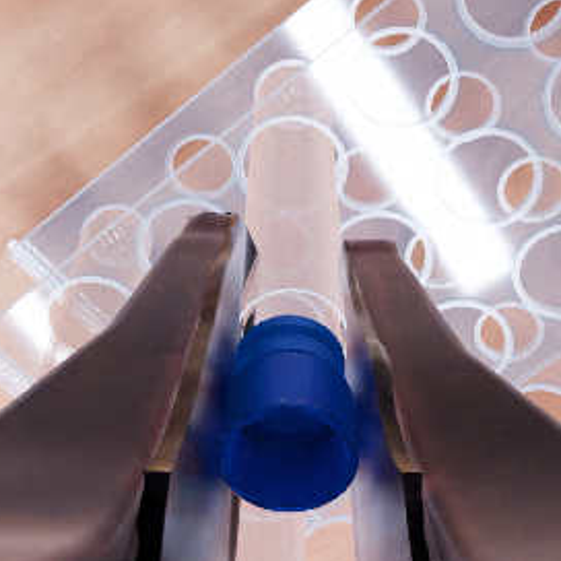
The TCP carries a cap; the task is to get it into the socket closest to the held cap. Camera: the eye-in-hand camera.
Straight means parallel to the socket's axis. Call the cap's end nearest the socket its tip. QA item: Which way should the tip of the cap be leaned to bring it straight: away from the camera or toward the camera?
The tip should be leaned 4° away from the camera.
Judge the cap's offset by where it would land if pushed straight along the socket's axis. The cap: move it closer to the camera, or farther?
Farther
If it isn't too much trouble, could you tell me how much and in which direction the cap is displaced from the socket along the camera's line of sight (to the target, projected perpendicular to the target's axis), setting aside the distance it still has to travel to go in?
0.6 mm toward the camera
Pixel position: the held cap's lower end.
(289, 351)
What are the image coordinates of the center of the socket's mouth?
(291, 339)
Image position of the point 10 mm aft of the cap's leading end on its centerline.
(288, 413)
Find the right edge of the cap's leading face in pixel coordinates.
(343, 352)
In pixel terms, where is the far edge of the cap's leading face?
(289, 394)
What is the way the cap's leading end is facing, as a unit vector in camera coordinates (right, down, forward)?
[0.03, -0.50, 0.86]
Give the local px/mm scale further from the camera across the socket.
8.2
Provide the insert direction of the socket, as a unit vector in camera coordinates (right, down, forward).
[0.03, -0.44, 0.90]
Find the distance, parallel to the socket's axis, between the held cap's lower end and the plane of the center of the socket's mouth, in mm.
3.3 mm
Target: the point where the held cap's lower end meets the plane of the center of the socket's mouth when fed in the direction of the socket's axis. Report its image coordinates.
(290, 334)
